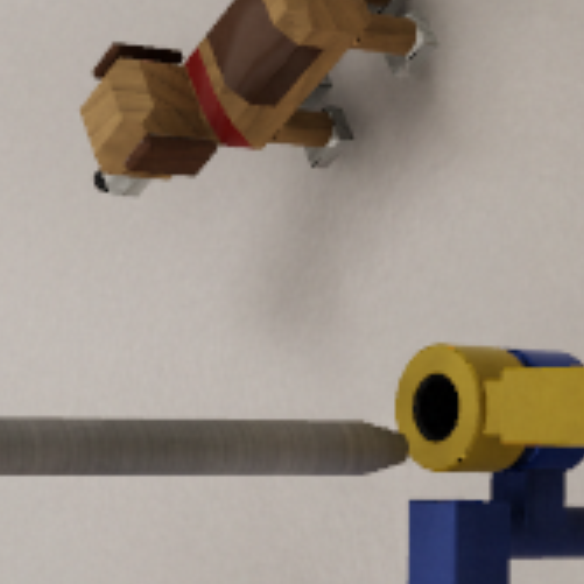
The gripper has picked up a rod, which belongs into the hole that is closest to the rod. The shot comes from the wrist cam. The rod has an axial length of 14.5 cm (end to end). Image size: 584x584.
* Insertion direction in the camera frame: [0.88, 0.04, 0.47]
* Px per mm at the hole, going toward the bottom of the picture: 9.2
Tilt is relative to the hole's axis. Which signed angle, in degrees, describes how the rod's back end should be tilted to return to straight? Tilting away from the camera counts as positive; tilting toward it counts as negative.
-7°
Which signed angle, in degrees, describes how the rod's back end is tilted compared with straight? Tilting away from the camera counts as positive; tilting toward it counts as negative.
+7°
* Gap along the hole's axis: 2.7 mm
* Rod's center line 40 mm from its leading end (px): [69, 446]
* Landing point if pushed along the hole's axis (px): [419, 448]
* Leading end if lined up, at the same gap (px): [416, 407]
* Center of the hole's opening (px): [435, 407]
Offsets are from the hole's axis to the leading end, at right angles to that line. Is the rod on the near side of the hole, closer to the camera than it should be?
No
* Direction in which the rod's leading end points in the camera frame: [0.93, 0.02, 0.37]
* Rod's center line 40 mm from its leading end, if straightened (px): [92, 441]
